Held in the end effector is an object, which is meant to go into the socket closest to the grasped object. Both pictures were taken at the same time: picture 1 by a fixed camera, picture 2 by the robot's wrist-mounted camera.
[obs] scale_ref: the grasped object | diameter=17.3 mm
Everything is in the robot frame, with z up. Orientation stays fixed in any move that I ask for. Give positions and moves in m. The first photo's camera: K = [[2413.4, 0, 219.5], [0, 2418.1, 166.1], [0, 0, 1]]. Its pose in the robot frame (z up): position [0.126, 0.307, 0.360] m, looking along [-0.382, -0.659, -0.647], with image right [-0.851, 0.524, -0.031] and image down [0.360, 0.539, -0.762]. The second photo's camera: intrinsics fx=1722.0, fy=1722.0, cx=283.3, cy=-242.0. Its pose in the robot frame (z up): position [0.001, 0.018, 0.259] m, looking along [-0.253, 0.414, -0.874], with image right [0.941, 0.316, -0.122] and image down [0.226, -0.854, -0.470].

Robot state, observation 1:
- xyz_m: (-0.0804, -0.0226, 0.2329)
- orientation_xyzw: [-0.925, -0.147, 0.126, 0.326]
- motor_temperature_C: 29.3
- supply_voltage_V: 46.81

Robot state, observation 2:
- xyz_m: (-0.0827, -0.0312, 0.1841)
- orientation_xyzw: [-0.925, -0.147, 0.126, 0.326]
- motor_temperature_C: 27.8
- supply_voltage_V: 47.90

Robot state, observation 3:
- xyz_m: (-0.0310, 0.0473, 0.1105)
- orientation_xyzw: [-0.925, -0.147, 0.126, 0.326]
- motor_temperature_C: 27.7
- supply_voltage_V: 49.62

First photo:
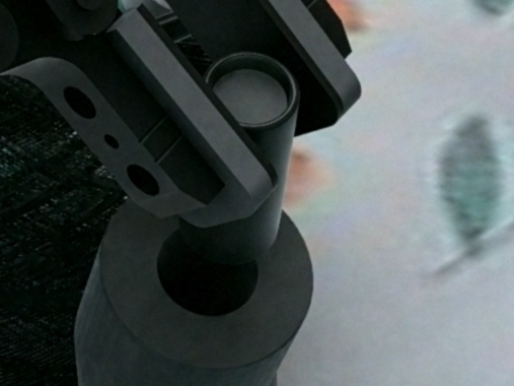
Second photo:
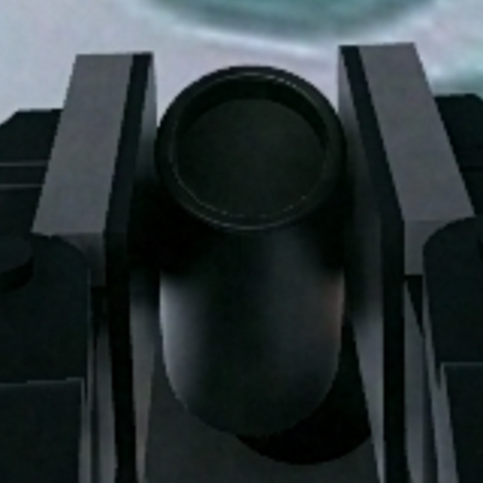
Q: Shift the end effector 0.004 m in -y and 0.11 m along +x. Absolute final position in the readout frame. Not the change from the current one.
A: (0.0790, 0.0433, 0.1105)

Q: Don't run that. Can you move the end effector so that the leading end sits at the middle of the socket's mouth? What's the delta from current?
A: (0.0043, -0.0004, -0.0089)

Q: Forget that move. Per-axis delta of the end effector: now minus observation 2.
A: (0.0517, 0.0785, -0.0736)
